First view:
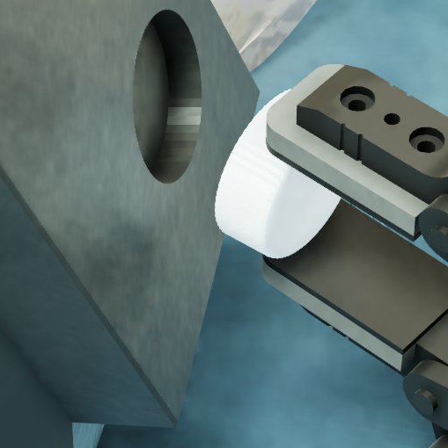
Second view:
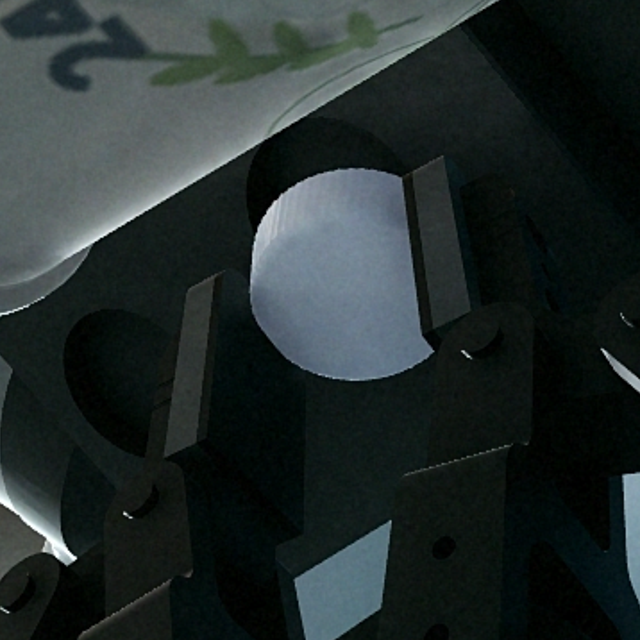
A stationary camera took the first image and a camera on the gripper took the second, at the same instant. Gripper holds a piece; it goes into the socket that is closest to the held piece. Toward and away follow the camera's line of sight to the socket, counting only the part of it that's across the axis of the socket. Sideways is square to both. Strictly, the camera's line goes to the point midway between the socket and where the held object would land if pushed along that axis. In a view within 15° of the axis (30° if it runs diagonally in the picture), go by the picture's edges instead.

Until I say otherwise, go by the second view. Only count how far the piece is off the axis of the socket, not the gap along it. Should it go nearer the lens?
No
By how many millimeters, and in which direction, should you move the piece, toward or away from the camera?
11 mm away from the camera
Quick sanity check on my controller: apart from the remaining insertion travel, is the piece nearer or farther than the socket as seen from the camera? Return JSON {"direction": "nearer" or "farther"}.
{"direction": "nearer"}
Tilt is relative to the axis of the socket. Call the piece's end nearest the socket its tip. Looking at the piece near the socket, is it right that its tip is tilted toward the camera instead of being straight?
No
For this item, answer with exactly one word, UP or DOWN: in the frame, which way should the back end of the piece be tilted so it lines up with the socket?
UP
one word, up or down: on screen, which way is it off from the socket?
down
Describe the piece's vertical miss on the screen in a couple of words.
Too far down
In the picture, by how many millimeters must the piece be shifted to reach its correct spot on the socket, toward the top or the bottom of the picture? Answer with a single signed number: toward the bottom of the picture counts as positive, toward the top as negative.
-8 mm
